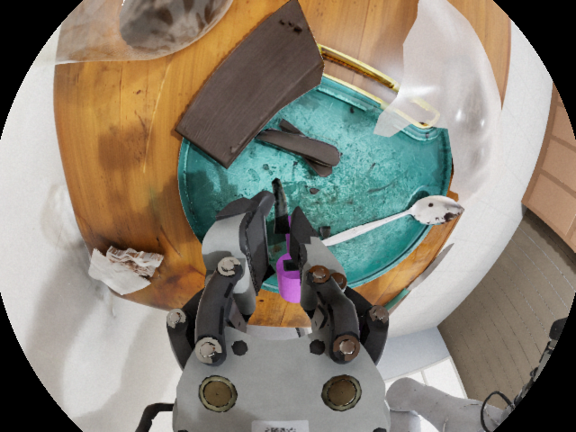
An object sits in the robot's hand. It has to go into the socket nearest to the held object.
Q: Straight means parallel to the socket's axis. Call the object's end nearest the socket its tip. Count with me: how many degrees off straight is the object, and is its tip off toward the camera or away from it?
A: 6 degrees, away from the camera.
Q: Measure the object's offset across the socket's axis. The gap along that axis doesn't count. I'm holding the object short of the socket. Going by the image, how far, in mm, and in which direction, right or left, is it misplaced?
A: 8.7 mm, left
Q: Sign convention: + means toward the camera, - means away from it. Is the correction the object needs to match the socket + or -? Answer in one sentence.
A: The correction is -.
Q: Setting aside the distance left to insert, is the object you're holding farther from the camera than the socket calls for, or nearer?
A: Nearer
